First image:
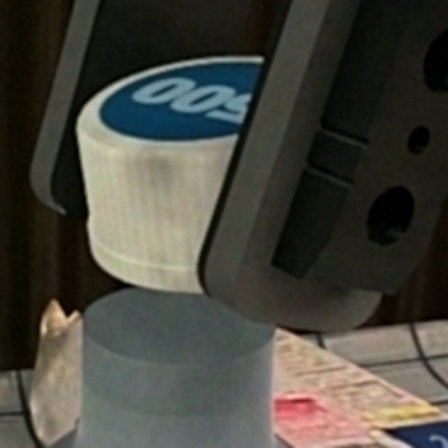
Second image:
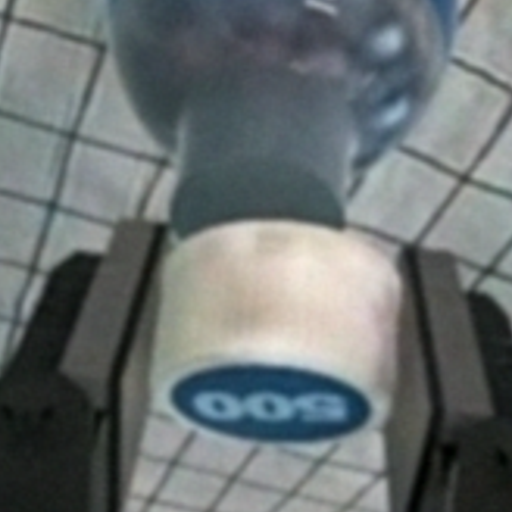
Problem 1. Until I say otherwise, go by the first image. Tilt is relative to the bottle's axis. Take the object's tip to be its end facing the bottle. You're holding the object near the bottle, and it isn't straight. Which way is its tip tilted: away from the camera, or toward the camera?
away

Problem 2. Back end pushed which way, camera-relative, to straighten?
Away from the camera.

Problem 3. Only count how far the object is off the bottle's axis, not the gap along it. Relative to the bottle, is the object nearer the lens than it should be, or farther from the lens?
Nearer

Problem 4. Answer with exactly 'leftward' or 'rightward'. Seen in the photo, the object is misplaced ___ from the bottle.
rightward

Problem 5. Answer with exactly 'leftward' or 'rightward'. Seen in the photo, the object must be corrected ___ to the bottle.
leftward

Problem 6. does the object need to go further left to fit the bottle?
yes

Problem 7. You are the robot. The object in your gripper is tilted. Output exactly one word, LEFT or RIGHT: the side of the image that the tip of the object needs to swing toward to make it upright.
LEFT

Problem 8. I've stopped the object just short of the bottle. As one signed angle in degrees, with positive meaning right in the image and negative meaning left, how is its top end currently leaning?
-7°

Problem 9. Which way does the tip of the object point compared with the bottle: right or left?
Right
